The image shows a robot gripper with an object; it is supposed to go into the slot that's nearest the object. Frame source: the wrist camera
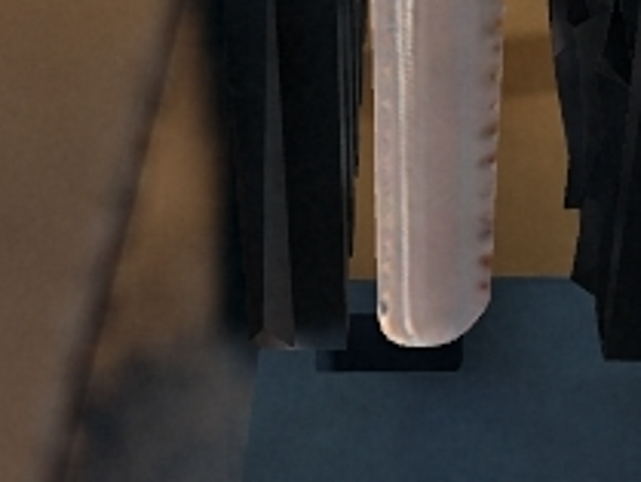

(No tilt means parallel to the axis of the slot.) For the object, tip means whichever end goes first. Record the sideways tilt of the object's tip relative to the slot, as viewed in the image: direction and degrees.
Left, 7°

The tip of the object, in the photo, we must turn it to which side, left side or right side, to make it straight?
right

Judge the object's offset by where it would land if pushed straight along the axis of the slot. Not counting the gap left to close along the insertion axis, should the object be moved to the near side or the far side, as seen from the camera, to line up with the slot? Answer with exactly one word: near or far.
far

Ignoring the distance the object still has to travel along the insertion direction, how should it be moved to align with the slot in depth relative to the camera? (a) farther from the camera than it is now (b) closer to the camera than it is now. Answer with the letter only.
a

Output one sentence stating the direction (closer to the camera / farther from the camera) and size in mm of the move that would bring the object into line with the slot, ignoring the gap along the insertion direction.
Move it 0.8 mm farther from the camera.

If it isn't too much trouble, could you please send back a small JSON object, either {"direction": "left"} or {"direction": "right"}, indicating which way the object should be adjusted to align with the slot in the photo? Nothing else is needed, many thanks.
{"direction": "left"}

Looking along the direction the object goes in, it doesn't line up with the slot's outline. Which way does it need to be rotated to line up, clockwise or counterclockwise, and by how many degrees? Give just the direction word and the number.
clockwise 14
